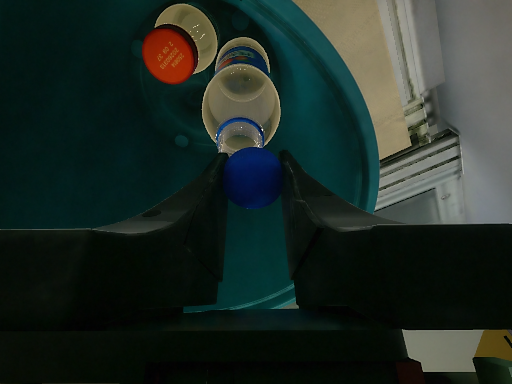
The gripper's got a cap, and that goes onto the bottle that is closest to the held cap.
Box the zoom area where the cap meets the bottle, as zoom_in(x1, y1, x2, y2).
zoom_in(180, 100, 310, 230)
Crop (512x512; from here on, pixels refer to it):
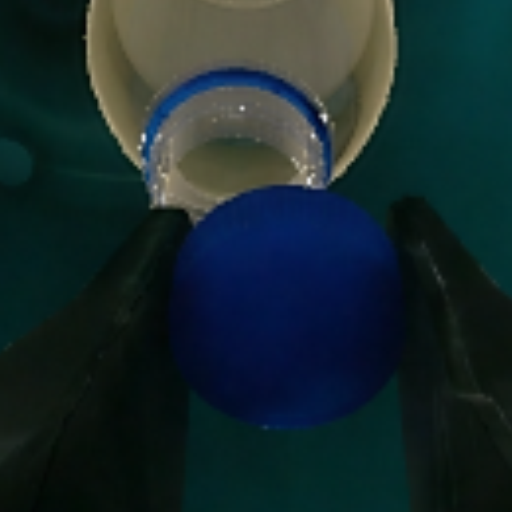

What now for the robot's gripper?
Swing the cap's tail end 3.5 degrees away from the camera, pivoting on its leading end. Move the cap 0.007 m left. Then slide it straight on.
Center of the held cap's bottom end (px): (287, 288)
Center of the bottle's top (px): (236, 203)
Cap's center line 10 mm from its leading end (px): (288, 329)
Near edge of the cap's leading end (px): (289, 183)
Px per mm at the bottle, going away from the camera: 5.8
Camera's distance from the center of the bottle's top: 15.5 cm
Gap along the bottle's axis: 0.023 m
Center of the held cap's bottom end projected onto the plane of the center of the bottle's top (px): (284, 202)
